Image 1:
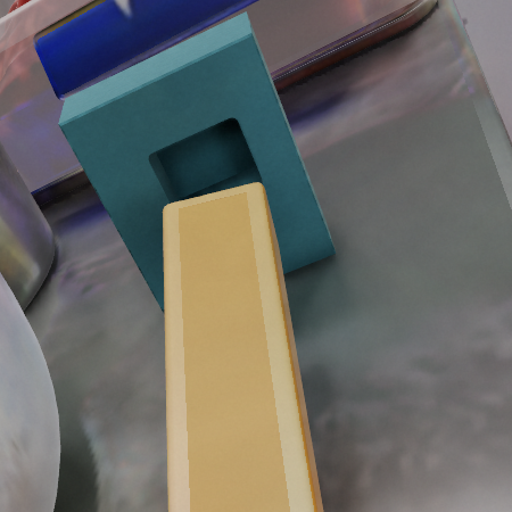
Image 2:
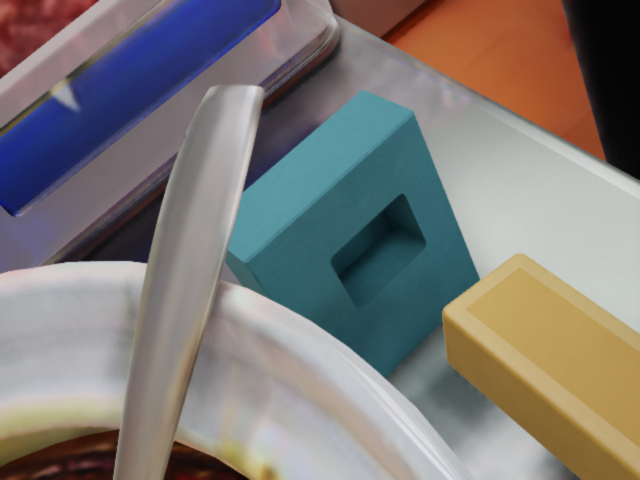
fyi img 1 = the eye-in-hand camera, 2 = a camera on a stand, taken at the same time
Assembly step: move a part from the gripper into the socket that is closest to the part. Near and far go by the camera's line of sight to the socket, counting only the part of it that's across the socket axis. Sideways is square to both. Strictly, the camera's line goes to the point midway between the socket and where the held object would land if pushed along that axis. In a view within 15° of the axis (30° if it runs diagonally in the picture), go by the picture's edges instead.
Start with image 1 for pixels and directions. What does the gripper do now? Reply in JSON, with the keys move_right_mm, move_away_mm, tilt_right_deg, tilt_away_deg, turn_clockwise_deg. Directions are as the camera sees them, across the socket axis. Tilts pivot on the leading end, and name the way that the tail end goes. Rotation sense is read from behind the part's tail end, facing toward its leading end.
{"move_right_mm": -2.6, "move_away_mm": 0.0, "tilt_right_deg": 0, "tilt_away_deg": -9, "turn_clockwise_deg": -9}
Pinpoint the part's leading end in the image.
(221, 224)
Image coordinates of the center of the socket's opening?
(206, 170)
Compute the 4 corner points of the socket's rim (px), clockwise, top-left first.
(146, 155), (235, 115), (264, 185), (179, 221)
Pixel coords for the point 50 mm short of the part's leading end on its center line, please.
(234, 362)
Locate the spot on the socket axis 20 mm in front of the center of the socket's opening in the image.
(208, 201)
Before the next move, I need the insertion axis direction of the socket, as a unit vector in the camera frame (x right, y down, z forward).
[-0.03, -0.64, 0.77]
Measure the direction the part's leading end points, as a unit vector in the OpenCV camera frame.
[-0.04, -0.75, 0.66]
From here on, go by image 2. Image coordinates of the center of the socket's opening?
(380, 252)
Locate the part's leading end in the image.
(479, 305)
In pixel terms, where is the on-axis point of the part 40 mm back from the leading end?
(619, 414)
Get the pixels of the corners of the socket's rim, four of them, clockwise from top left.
(328, 260), (403, 191), (427, 245), (358, 311)
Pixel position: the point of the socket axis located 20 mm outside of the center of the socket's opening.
(432, 285)
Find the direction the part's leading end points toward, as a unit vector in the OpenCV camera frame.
[-0.60, -0.51, 0.62]
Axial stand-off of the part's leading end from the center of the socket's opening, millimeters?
33.7 mm
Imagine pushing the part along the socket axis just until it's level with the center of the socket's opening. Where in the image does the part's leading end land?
(388, 248)
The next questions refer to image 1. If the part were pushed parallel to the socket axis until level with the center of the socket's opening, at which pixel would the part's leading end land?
(215, 169)
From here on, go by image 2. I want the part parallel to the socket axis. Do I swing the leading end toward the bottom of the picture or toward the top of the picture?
Down
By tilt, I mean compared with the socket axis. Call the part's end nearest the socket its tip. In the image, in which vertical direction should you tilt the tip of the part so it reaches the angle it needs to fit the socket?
Down
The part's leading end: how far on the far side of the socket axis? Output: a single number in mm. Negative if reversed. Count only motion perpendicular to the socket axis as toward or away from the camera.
1.7
